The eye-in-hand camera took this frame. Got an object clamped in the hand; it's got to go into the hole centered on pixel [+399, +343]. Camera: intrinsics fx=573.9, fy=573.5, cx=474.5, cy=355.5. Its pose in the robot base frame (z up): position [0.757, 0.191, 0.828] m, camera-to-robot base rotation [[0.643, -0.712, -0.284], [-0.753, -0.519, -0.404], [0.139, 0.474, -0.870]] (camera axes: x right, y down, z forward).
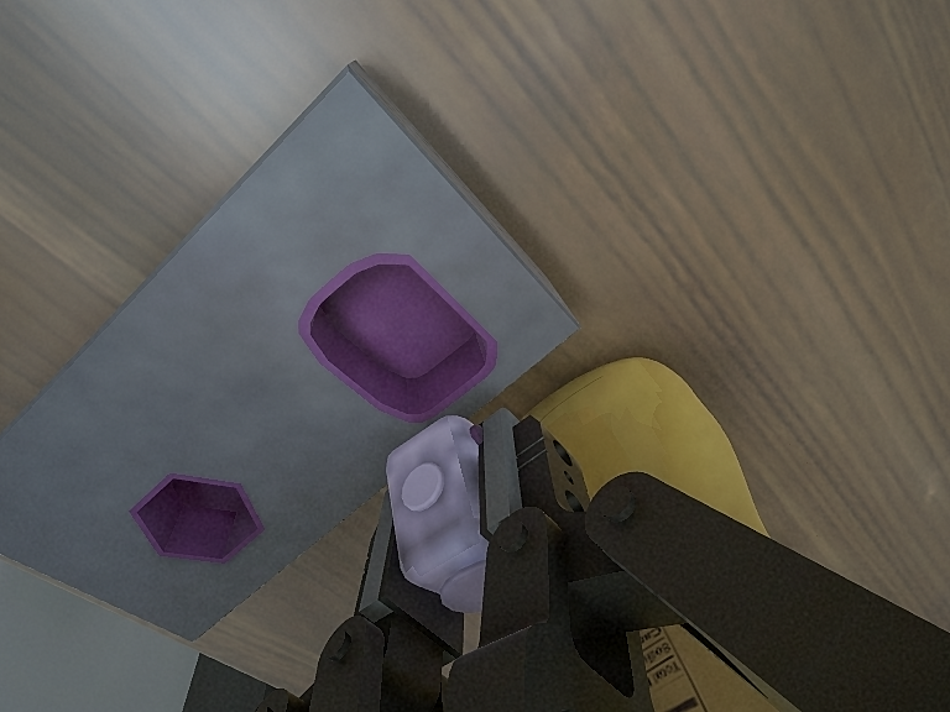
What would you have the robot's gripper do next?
Swing the object's back end 3° left and 13° towards the camera, pivoting on its leading end. Shift the object 10 mm left and 25 mm towards the camera. Then push it straight in.
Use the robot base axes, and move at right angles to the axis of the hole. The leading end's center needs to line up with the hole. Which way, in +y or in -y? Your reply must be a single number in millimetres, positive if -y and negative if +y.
-25
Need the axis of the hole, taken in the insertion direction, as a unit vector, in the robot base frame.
[0.00, 0.00, -1.00]
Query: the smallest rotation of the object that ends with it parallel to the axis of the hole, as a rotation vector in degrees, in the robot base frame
[-12, 7, 0]
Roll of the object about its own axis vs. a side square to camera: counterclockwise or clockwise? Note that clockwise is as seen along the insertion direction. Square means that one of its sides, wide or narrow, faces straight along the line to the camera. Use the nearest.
counterclockwise
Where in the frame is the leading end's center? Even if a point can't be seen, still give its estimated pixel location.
(457, 455)
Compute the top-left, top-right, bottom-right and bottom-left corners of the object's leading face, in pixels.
(384, 452), (448, 404), (524, 457), (465, 497)
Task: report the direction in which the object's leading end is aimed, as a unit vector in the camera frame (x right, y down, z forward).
[-0.21, -0.65, 0.73]
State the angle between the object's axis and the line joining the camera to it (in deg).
52
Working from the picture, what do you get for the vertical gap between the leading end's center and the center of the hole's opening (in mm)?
14
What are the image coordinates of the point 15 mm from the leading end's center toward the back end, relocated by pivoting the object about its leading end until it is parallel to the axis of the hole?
(465, 498)
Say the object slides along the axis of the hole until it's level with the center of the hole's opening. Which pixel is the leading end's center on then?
(451, 422)
